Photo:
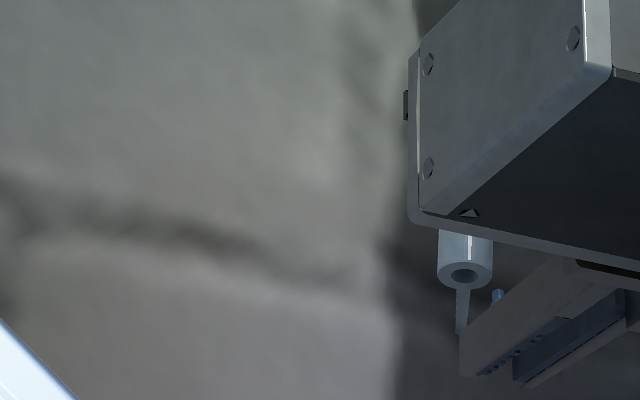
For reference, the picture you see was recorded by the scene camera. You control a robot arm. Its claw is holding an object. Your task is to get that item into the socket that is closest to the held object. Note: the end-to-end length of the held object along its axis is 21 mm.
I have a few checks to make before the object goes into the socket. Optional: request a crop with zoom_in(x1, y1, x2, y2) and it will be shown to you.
zoom_in(430, 210, 580, 360)
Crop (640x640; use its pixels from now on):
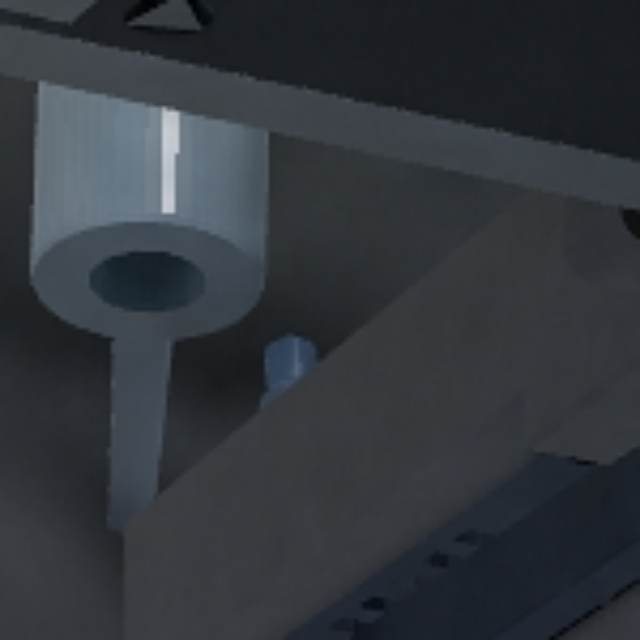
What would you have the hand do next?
Tilt the object's rear end 5 degrees left and 9 degrees away from the camera, pivoting on its leading end. Shift the object 9.2 mm left and 2.3 mm towards the camera. Then slide it straight in.
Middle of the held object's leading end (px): (288, 335)
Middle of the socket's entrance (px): (147, 281)
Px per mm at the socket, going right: 15.4
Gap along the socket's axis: 2.4 mm
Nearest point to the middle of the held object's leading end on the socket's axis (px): (146, 313)
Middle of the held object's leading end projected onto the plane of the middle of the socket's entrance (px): (289, 304)
